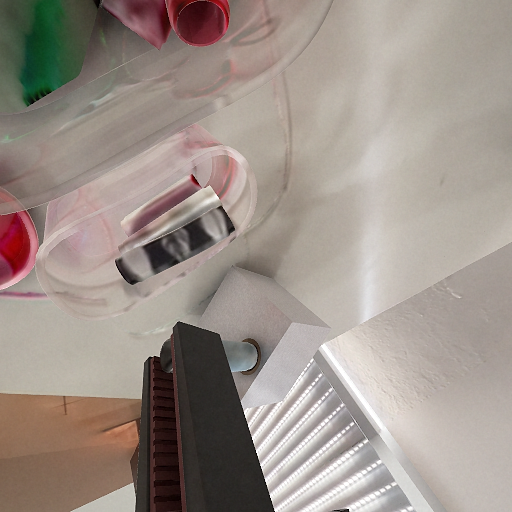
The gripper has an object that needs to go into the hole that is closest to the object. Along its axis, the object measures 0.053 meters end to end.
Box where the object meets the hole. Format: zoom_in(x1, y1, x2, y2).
zoom_in(200, 290, 300, 390)
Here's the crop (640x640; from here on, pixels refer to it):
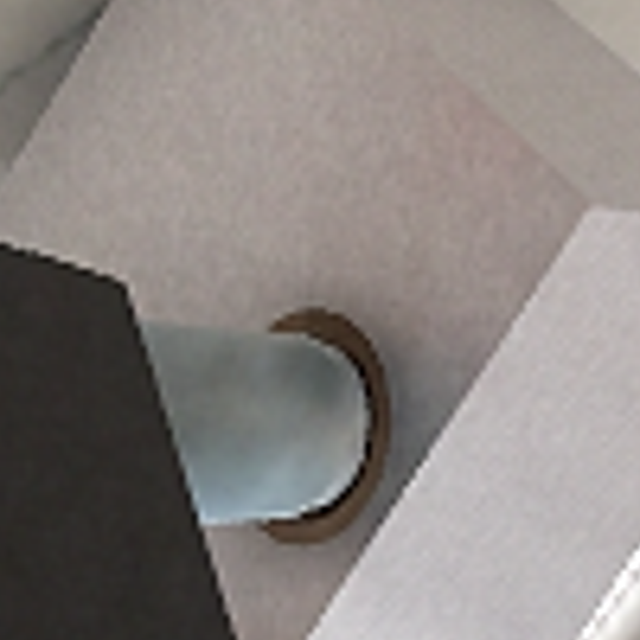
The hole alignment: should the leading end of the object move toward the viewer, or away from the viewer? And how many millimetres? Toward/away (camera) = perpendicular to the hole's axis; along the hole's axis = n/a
4.3 mm away
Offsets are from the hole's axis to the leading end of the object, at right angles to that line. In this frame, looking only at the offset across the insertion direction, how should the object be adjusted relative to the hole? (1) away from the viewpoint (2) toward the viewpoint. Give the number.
1
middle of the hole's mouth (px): [305, 425]
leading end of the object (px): [311, 424]
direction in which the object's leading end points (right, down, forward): [0.63, 0.27, 0.73]
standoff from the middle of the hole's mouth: 4.1 mm
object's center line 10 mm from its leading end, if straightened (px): [234, 424]
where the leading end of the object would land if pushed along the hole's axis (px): [340, 424]
